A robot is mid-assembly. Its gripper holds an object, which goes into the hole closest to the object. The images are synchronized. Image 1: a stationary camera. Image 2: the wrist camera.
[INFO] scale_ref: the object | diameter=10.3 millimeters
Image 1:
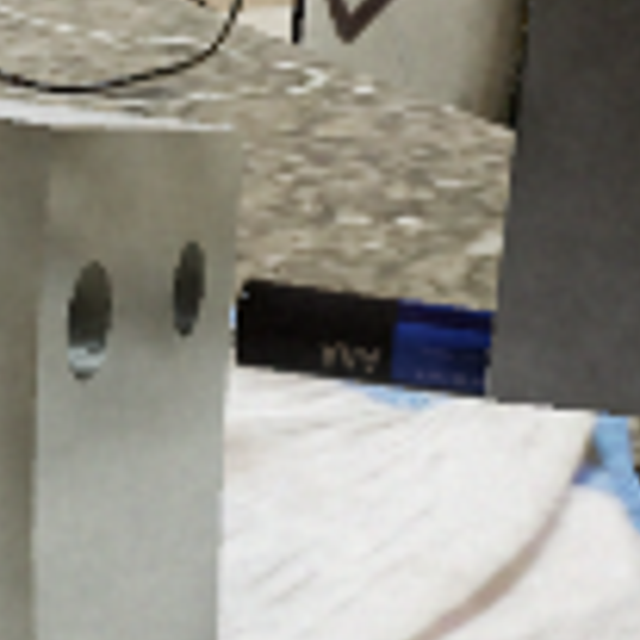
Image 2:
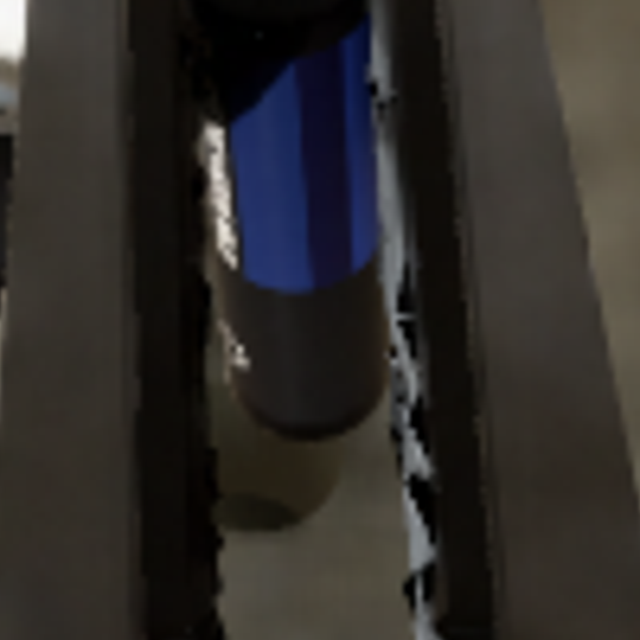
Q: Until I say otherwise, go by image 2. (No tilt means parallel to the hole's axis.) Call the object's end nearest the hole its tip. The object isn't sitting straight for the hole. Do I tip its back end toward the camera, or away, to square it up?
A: Toward
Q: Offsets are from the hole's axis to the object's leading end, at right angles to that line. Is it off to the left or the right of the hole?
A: right
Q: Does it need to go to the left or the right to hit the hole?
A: left
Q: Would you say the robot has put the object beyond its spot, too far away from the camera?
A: Yes
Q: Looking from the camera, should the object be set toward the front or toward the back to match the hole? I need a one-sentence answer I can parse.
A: It should be set toward the front.
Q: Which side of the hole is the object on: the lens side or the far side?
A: the far side
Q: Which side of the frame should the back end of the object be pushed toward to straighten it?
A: Right
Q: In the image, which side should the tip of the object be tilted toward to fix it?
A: Left
